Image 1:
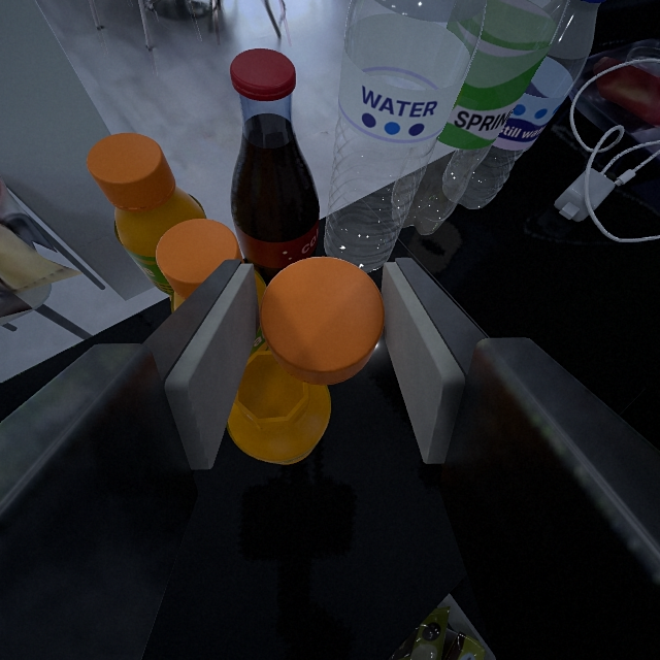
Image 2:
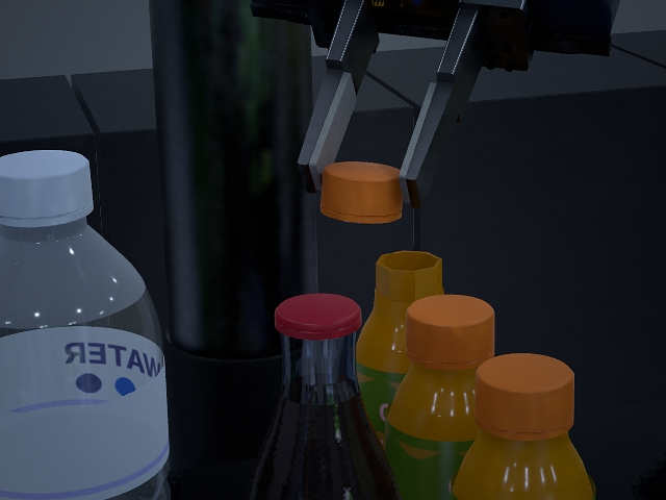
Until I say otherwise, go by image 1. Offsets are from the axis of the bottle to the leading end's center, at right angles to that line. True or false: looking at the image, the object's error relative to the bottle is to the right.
True

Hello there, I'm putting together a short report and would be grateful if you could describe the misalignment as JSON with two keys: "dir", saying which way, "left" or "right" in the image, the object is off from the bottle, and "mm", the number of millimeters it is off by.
{"dir": "right", "mm": 17.2}

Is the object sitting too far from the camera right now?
Yes

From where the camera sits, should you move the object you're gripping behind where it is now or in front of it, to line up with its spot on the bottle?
In front

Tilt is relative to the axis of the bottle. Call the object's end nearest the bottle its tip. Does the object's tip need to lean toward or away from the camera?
It needs to lean toward the camera.

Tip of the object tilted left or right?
Right

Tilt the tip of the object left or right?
Left

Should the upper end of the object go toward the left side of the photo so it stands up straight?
No
